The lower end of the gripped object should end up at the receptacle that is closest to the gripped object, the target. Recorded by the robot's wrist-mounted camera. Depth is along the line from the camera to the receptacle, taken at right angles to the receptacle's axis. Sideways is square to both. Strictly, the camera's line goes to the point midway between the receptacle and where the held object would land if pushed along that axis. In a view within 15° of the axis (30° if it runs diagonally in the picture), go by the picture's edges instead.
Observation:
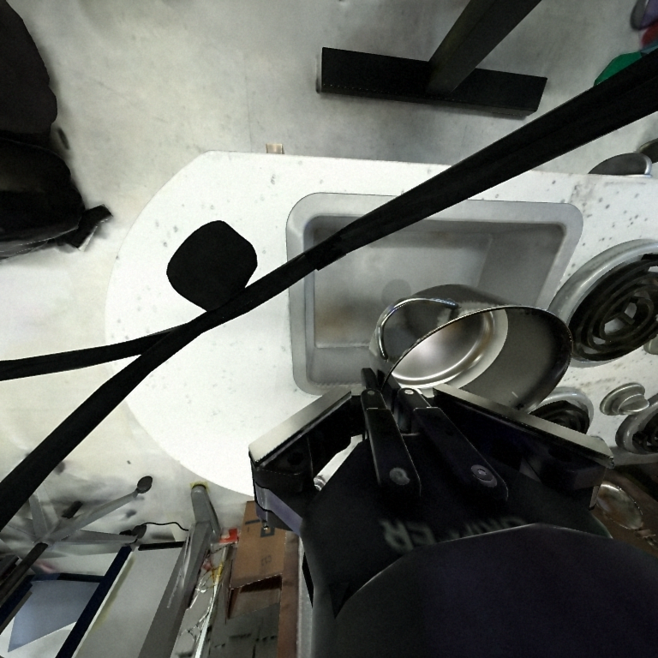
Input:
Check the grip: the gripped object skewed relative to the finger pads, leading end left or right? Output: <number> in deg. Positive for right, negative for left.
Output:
-4.3
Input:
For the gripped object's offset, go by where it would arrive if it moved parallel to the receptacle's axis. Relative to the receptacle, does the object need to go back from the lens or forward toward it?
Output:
Forward toward the lens, 15 mm.
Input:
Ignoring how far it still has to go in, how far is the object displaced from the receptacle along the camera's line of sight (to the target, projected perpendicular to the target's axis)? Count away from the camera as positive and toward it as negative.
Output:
+15 mm
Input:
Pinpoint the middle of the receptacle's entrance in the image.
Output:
[424, 313]
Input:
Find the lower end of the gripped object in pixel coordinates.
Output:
[428, 341]
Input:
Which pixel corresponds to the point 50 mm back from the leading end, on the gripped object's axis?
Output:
[461, 379]
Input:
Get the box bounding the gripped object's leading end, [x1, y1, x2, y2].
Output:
[373, 288, 486, 381]
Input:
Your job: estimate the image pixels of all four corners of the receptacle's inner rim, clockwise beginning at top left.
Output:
[302, 214], [570, 223], [504, 378], [306, 386]
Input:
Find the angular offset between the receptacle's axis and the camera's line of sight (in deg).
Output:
35.3 degrees
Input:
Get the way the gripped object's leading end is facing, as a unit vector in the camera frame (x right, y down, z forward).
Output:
[-0.07, -0.51, 0.86]
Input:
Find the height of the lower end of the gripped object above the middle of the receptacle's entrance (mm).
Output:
12 mm
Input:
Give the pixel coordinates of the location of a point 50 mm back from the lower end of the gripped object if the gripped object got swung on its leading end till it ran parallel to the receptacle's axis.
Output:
[465, 372]
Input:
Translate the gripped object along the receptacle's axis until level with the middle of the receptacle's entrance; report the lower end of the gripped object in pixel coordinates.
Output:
[422, 335]
